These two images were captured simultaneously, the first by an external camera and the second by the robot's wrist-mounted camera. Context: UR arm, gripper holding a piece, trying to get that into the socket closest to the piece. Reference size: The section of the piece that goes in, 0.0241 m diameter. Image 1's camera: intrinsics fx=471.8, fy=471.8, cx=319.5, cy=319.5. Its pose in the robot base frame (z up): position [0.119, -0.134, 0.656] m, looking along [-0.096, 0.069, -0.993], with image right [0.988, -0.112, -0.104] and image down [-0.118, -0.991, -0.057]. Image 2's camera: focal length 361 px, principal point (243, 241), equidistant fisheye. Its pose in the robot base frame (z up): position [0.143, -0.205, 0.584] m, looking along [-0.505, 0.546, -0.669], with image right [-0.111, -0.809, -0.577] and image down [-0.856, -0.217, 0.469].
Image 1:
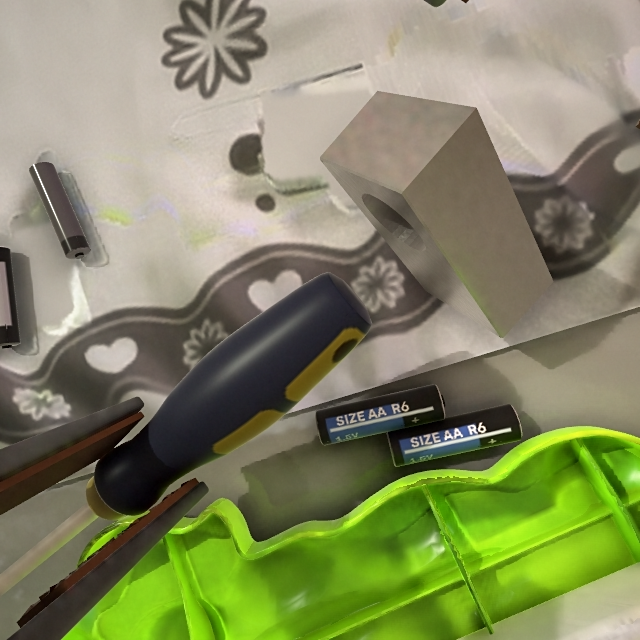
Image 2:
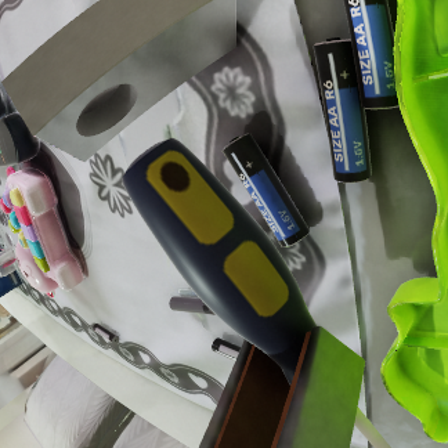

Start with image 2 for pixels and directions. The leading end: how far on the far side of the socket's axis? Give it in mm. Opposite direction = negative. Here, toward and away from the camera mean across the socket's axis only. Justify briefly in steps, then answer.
Image 2: leading end at (144, 154), socket at (107, 110)
Image 1: leading end at (354, 295), socket at (393, 222)
Let g be the gap along the axis, d the offset away from image 2's camera, and s the offset to the right in image 2
s ≈ 0.9 mm
In image 2 it looks 17.6 mm out along the axis: 0.87 g + 0.49 d = 17.6
In image 1 it looks 5.4 mm across the axis (right is positive): -0.7 d + 0.72 s = 5.4
Solving: g = 24.1 mm, d = -6.8 mm
Answer: -6.8
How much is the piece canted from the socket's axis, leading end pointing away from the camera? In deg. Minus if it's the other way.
-13
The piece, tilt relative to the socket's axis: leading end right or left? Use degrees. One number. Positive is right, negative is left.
0
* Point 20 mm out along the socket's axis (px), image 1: (348, 273)
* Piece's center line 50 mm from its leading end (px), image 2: (242, 278)
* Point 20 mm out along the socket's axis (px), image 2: (139, 153)
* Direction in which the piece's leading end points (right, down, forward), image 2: [-0.60, -0.77, -0.24]
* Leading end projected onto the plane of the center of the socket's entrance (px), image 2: (103, 101)
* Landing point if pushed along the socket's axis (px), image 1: (409, 232)
